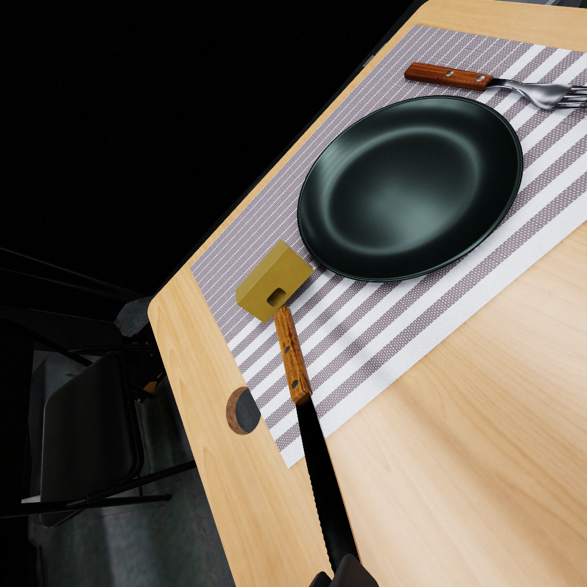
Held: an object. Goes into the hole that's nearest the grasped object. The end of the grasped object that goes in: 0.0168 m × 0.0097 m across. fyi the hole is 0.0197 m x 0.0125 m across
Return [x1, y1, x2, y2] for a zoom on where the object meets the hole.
[230, 270, 330, 370]
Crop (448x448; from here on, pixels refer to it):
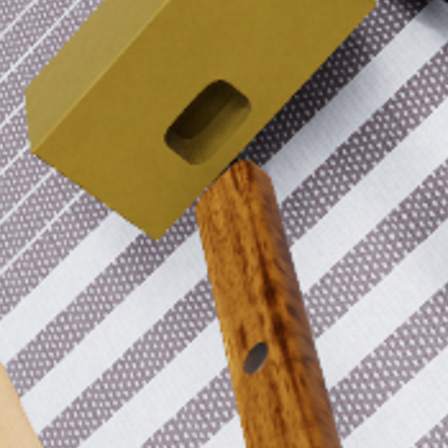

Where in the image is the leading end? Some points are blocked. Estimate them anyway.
(230, 187)

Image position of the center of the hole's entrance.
(208, 122)

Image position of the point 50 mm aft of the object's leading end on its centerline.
(271, 344)

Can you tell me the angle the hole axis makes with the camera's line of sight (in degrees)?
26°

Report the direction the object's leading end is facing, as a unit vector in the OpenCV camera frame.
[-0.18, -0.49, 0.86]

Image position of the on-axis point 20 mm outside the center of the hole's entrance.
(224, 162)

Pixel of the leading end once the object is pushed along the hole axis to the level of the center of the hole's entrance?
(215, 149)

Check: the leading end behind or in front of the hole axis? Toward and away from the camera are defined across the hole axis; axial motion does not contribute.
behind

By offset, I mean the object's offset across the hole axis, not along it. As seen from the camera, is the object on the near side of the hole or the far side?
far

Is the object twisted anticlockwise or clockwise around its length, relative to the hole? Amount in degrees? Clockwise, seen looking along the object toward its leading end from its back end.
anticlockwise, 1°

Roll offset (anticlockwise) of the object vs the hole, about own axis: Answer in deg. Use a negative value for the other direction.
1

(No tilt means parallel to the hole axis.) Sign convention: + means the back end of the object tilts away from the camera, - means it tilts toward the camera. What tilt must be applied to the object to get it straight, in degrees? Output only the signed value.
-5

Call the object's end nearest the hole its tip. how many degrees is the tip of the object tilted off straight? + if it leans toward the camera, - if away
+5°

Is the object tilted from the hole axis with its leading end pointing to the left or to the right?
right

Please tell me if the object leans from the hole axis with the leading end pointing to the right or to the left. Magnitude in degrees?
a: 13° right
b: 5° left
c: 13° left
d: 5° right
d

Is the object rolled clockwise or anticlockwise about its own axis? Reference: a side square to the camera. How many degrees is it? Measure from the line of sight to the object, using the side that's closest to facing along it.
anticlockwise, 35°
